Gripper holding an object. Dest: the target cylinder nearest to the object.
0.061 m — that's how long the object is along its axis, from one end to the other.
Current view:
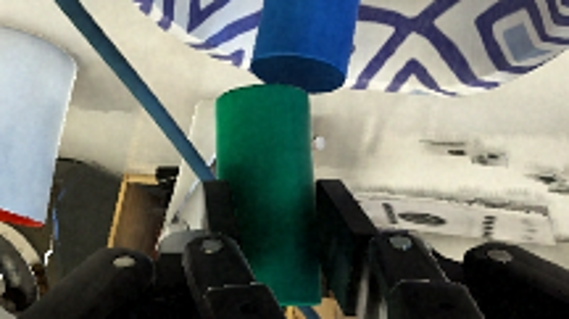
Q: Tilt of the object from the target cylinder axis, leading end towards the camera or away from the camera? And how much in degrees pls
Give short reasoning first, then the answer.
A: If it were straight, the object would be seen about 70° from end-on
It's seen about 71° from end-on
Its back end leans 71 - 70 = 1° away from the camera, so its leading end points towards the camera
Answer: Towards, 1 degree
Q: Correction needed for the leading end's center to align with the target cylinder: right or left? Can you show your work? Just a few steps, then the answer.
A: Leading end at [261, 99], target cylinder at [296, 76]
Gap along the axis ≈ 10.1 mm
Pushed straight on, it lands at [267, 68]
Its miss has a component of 30.1 px left
Scale that way ≈ 3.32 px/mm
Offset = 30.1 / 3.32 = 9.1 mm
Answer: Right
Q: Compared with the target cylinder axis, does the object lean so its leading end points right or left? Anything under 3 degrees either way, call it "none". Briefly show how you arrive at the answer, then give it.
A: Leading end at [261, 99]
50 mm back along its center line: [269, 267]
If it were straight, that would be at [227, 263]
The difference has a component of 41.9 px right
At about 3.55 px/mm, that's 41.9 / 3.55 = 11.8 mm
Its back end leans asin(11.8 / 50) = 14° that way, so its leading end points left
Answer: Left
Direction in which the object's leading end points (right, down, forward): [-0.02, -0.98, 0.21]
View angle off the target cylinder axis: 68 degrees
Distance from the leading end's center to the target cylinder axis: 9.3 mm
